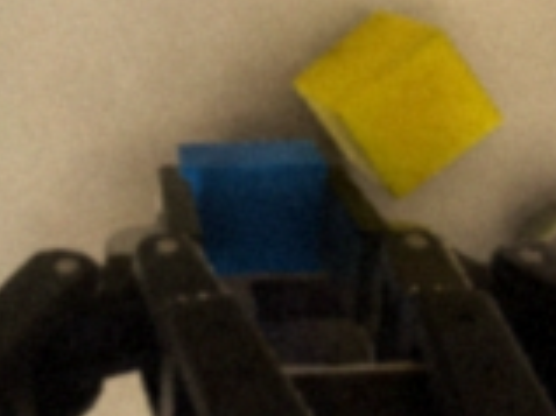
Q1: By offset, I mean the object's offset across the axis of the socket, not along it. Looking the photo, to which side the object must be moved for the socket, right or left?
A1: Right

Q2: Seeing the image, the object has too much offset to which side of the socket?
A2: The left

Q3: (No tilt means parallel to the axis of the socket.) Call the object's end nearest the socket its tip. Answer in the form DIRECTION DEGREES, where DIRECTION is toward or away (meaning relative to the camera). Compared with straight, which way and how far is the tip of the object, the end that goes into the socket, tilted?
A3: away 4
